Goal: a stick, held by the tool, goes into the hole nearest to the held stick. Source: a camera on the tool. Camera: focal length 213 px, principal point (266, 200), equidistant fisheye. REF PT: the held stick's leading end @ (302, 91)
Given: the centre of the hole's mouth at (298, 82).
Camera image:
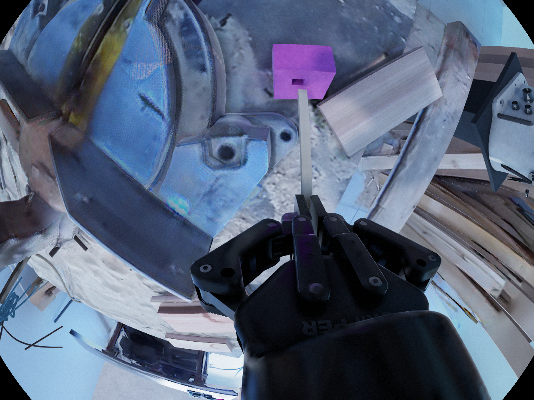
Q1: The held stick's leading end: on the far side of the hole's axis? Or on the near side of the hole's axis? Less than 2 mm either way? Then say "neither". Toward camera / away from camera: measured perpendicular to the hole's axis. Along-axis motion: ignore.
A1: far side
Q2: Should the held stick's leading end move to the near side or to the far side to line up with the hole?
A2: near side
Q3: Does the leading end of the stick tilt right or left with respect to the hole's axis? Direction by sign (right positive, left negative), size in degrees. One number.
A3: 1.2
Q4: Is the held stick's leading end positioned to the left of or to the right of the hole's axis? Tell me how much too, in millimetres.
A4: right, 3 mm
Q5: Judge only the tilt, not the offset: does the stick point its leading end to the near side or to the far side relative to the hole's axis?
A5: far side
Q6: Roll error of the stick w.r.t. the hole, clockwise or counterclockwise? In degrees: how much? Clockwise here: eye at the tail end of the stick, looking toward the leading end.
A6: Can't tell exactly from this view: somewhere between 41.0 deg clockwise and 13.0 deg counterclockwise. I'd look again from closer, or from another side.
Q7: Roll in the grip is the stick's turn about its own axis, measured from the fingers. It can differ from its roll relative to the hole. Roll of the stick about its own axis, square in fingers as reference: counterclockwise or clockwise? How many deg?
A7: Can't tell exactly from this view: somewhere between 11.0 deg clockwise and 43.0 deg counterclockwise. I'd look again from closer, or from another side.
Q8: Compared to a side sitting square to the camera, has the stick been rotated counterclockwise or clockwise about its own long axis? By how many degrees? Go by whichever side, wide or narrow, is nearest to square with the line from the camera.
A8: Can't tell exactly from this view: probably between 49.0 deg clockwise and 4.0 deg counterclockwise. A closer look or another angle would help.
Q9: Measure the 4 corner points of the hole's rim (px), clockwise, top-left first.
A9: (292, 79), (304, 79), (303, 84), (291, 84)
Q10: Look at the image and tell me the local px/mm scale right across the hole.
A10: 1.1
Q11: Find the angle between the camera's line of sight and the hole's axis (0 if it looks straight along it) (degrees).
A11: 58.7 deg
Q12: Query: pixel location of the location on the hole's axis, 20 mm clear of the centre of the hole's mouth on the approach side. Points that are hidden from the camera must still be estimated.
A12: (299, 100)
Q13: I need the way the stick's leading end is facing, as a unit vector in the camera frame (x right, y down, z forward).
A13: [0.01, -0.99, 0.11]
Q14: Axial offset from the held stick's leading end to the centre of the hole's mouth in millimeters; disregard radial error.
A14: 7 mm
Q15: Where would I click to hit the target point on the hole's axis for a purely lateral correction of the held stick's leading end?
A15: (298, 88)
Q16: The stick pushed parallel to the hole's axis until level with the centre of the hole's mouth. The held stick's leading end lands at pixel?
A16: (301, 85)
